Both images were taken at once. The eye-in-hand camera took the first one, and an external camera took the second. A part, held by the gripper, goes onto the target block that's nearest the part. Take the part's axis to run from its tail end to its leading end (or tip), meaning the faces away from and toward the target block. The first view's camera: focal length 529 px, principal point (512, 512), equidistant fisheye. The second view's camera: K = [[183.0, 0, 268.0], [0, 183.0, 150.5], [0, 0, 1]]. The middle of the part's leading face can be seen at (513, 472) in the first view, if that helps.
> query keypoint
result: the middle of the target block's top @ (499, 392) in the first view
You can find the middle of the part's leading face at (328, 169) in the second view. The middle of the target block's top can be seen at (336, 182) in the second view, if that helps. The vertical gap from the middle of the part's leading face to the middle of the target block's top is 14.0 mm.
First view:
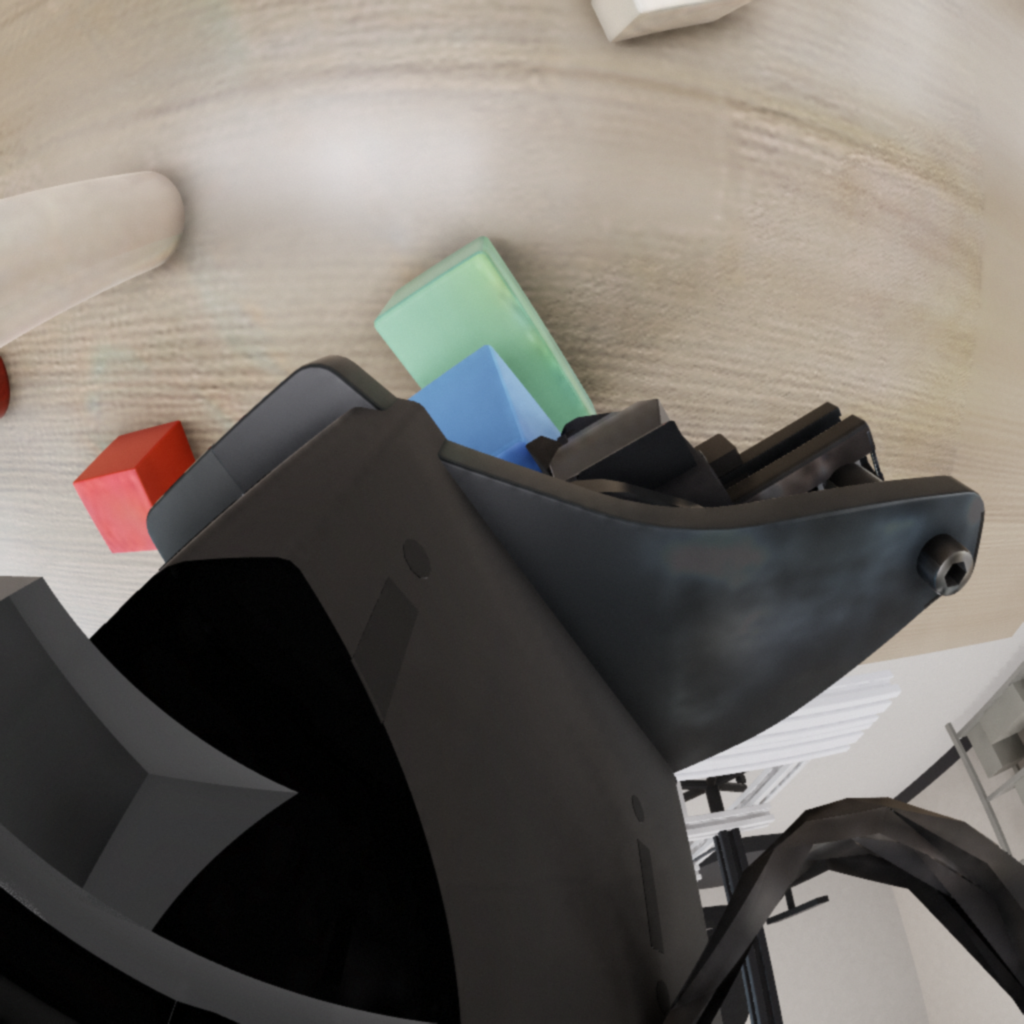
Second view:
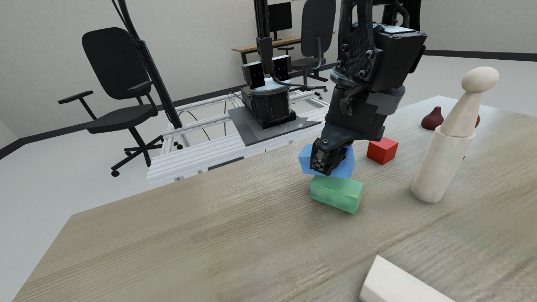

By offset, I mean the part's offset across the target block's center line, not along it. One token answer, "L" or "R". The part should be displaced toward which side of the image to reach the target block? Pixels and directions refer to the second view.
R
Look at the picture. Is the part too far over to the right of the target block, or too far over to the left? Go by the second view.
left
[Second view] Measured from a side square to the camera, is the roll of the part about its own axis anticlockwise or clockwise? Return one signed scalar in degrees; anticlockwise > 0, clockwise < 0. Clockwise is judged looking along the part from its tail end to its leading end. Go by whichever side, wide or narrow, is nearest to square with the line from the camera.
-28
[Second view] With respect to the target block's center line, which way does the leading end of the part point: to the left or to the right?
right
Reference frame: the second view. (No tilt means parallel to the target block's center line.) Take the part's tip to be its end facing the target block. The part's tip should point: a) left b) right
a
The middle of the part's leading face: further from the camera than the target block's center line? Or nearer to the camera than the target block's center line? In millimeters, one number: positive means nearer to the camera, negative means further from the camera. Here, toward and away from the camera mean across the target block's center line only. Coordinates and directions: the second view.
-7.7
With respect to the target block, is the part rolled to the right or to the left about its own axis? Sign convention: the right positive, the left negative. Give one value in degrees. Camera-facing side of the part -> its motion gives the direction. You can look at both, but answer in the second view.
1
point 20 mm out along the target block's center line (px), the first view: (501, 434)
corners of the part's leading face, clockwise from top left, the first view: (370, 422), (495, 336), (621, 512), (525, 566)
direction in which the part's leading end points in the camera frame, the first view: [-0.20, -0.70, 0.69]
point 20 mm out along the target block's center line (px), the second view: (337, 170)
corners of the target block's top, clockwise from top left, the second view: (318, 169), (364, 182), (357, 199), (309, 182)
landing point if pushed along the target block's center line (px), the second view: (328, 177)
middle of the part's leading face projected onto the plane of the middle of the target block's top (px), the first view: (510, 440)
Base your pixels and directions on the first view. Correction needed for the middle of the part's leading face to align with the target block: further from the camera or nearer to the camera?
nearer
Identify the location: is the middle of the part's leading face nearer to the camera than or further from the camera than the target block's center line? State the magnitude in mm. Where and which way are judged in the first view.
further, 12.6 mm
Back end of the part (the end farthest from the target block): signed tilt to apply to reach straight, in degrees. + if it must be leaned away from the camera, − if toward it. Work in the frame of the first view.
-9°
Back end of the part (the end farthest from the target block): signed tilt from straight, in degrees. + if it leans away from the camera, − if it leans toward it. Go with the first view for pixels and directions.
9°
